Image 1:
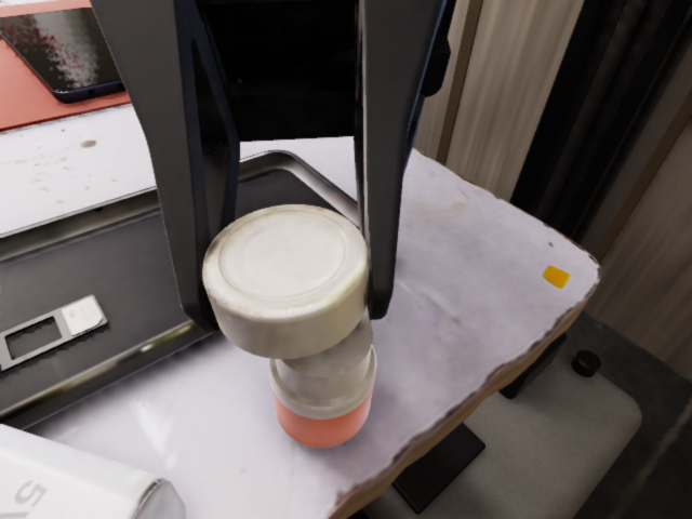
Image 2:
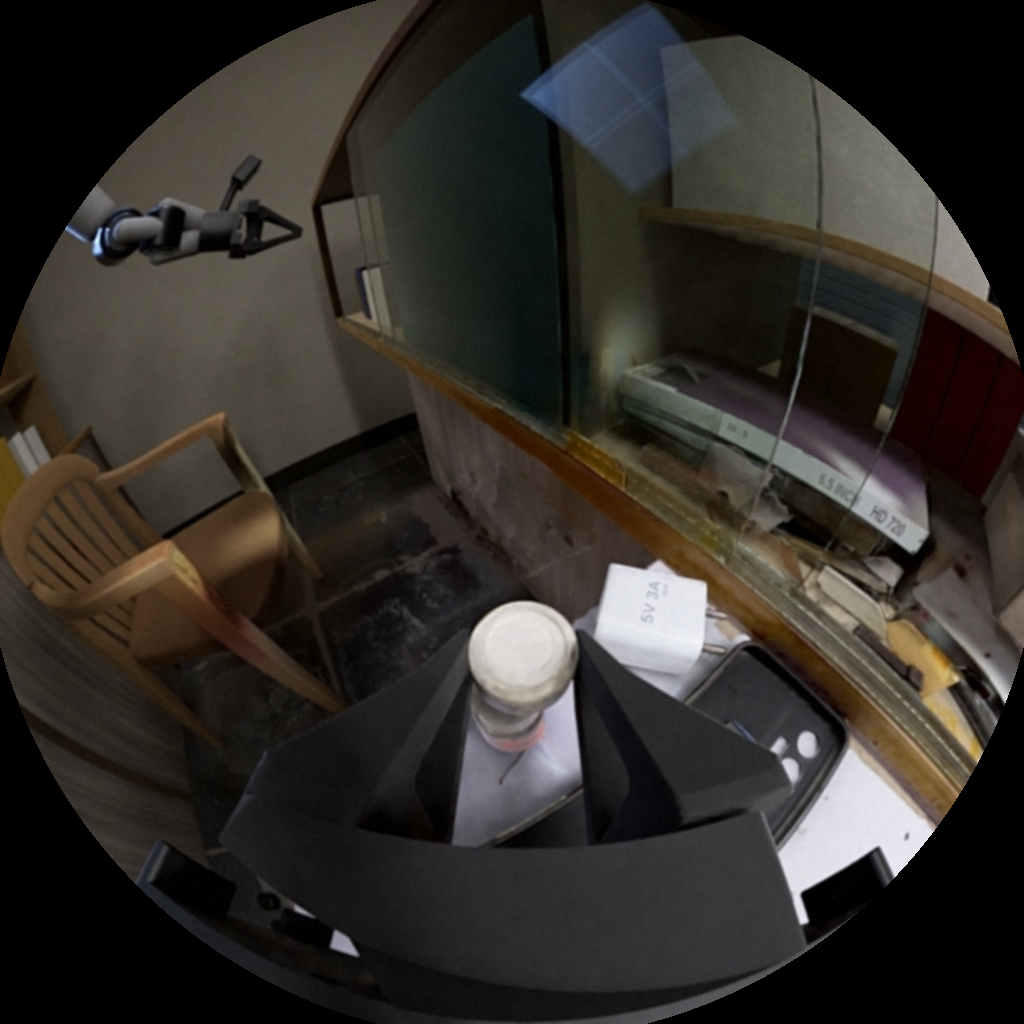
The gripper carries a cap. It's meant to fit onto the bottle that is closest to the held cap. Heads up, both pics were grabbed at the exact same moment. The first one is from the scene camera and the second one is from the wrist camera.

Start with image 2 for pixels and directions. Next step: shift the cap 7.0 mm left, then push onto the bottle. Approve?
No. Tilt the cap's rear end 3.0° left, pivoting on its leading end. Then make that move, and guide it straight on.
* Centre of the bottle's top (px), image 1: (322, 332)
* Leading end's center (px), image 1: (292, 294)
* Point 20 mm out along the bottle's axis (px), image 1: (323, 273)
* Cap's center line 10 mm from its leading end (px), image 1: (287, 259)
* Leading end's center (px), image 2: (522, 665)
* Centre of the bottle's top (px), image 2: (506, 691)
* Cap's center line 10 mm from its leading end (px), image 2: (522, 652)
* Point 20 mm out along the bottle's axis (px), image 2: (500, 669)
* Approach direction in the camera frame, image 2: [0.08, 0.74, 0.67]
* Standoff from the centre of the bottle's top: 16.5 mm
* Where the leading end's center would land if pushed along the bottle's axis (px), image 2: (525, 684)
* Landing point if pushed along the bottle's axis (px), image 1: (295, 342)
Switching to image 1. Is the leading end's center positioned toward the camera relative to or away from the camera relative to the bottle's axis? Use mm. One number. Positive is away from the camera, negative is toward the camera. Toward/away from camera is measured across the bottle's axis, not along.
-2.7
